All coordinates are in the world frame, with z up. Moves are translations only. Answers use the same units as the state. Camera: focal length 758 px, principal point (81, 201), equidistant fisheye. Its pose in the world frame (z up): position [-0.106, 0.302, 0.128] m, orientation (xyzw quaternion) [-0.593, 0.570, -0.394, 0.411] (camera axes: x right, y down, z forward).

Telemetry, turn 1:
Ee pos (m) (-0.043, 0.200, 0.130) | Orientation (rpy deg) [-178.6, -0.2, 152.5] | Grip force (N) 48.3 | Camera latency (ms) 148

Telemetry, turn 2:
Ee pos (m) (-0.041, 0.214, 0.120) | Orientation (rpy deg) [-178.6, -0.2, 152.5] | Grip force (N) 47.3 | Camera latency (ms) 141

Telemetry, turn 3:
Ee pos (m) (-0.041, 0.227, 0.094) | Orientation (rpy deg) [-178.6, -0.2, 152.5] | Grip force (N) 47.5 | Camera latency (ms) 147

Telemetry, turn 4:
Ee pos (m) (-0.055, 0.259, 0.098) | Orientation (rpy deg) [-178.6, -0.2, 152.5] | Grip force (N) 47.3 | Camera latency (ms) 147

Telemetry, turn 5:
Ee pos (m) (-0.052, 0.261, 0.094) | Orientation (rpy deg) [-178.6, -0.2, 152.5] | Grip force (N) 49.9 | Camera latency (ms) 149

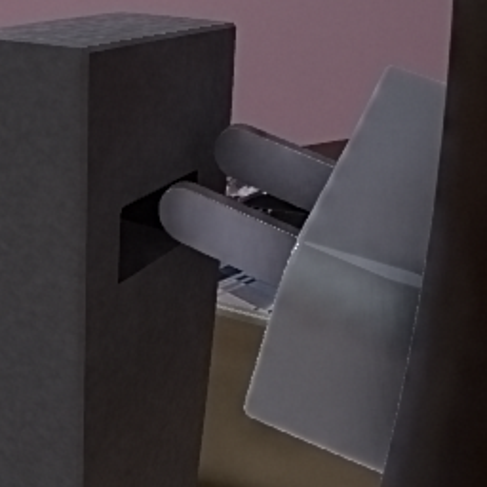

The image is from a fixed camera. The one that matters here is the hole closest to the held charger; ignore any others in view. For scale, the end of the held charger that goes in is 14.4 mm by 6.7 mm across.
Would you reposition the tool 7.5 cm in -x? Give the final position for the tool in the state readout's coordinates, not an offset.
(-0.127, 0.261, 0.094)

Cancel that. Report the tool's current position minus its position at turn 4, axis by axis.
(0.003, 0.002, -0.004)

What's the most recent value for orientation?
[-178.6, -0.2, 152.5]
